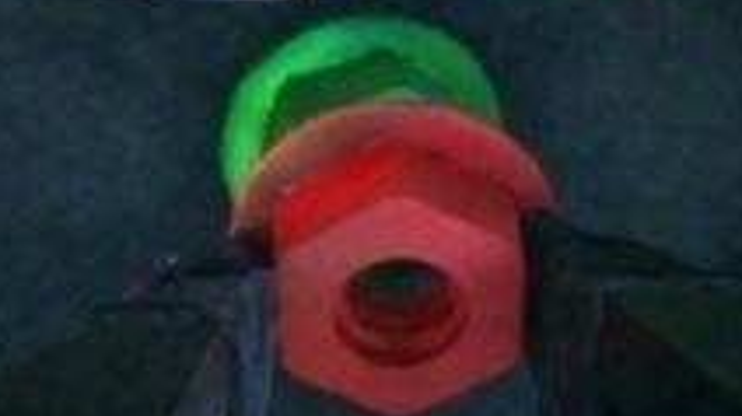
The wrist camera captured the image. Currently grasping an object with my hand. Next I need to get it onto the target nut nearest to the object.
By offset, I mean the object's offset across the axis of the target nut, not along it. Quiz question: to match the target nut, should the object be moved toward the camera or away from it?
Away from it
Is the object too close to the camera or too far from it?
Too close
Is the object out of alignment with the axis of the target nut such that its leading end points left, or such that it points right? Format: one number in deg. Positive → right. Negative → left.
+7
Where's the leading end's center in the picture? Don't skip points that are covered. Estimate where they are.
(392, 238)
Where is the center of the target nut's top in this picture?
(377, 196)
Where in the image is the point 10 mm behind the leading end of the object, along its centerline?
(398, 295)
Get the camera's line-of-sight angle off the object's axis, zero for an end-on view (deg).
34
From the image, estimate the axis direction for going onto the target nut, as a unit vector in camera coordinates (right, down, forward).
[-0.09, -0.47, 0.88]
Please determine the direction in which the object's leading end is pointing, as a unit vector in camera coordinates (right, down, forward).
[0.02, -0.50, 0.87]
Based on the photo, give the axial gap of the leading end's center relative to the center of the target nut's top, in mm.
12.0
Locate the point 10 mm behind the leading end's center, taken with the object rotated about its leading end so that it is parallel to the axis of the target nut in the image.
(410, 292)
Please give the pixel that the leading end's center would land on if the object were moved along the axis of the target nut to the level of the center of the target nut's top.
(374, 182)
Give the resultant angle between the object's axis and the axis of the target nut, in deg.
7
